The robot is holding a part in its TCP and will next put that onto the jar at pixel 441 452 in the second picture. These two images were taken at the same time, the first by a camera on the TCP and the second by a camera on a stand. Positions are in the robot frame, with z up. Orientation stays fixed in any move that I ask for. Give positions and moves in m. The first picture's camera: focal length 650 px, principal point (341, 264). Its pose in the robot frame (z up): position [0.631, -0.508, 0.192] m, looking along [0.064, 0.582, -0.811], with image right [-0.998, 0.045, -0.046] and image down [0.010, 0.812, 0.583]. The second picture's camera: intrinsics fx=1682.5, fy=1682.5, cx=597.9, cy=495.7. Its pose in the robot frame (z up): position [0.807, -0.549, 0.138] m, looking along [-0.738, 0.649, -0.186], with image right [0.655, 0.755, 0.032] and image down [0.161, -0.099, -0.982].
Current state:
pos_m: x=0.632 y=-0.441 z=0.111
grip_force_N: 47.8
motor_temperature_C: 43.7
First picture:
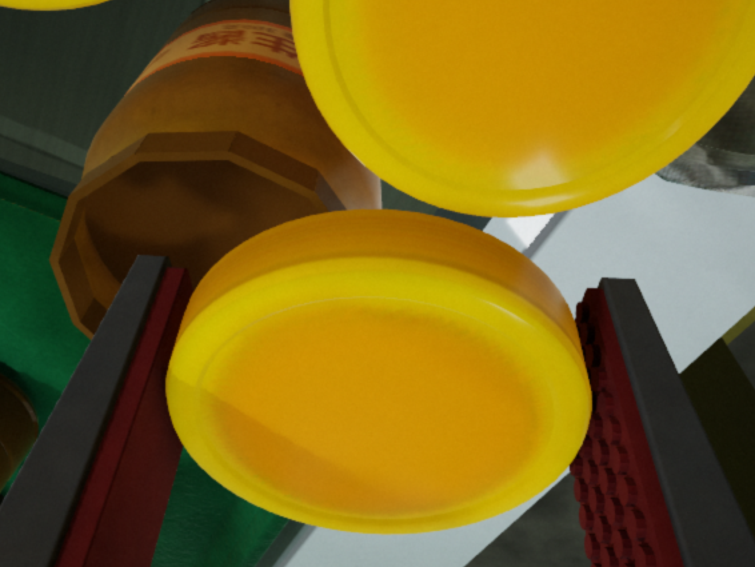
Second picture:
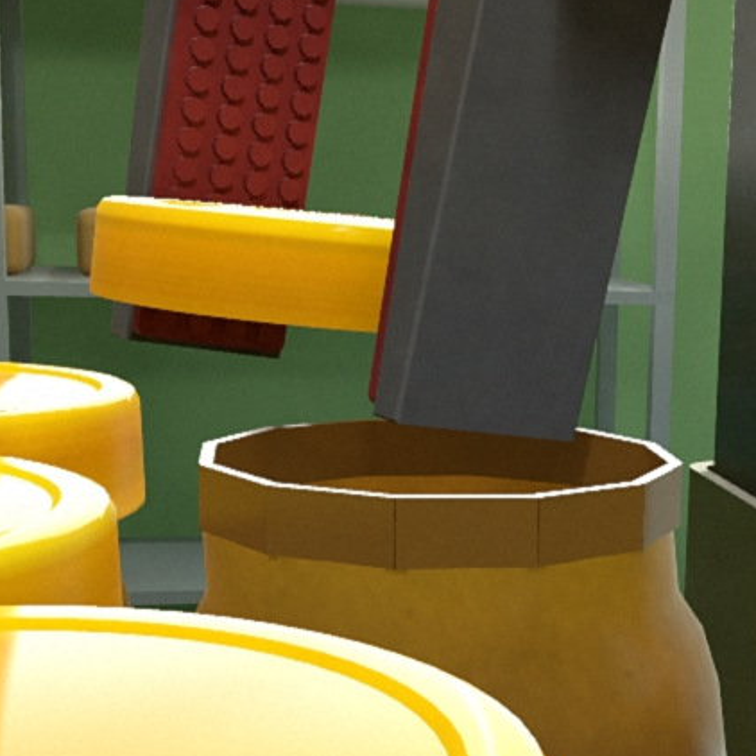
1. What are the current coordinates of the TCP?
x=0.632 y=-0.441 z=0.111
